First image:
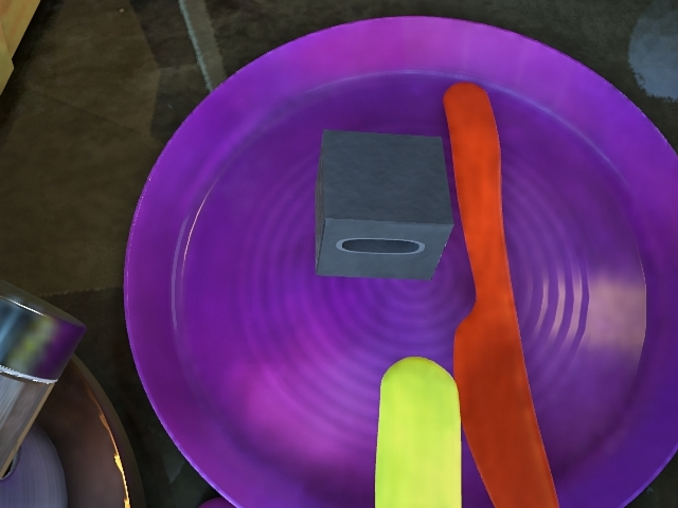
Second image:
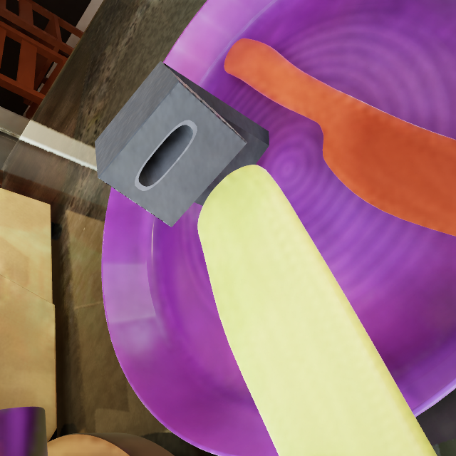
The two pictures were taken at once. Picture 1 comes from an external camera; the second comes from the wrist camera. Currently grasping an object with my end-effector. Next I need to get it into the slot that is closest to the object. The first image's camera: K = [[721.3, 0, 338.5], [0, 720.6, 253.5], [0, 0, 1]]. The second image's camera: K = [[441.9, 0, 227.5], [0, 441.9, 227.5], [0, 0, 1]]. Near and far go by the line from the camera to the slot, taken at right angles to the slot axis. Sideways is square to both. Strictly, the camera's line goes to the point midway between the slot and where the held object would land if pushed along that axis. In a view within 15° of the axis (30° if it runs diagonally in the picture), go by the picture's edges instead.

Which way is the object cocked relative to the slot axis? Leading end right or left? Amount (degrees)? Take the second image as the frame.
Right, 3 deg
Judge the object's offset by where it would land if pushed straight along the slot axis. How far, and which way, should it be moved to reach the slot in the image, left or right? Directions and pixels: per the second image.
8.3 mm left
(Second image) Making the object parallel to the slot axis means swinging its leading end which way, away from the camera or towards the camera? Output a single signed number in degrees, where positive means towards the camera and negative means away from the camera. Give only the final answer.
-1
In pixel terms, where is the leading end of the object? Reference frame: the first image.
(417, 357)
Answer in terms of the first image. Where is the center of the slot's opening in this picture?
(380, 246)
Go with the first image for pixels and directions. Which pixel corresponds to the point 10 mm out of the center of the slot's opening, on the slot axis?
(382, 277)
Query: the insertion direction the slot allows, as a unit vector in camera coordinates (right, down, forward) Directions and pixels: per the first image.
[-0.02, -0.82, 0.57]
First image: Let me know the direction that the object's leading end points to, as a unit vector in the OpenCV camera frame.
[0.04, -0.82, 0.58]
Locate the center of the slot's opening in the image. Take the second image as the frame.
(165, 156)
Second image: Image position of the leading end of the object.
(222, 186)
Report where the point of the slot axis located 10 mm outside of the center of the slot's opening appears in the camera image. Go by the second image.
(171, 169)
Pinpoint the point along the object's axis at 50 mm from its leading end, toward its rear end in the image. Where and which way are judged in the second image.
(311, 364)
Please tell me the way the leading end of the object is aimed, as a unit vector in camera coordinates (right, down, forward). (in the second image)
[-0.23, -0.52, 0.83]
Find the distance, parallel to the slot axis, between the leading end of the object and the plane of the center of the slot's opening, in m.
0.0315 m
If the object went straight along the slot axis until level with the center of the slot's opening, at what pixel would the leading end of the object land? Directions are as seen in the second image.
(191, 140)
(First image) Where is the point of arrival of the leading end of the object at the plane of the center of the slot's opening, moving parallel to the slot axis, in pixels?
(407, 253)
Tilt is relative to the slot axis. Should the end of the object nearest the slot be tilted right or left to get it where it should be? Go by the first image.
left
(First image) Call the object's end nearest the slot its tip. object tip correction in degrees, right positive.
-3
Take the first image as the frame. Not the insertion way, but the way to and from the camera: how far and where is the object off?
4.4 mm too far from the camera
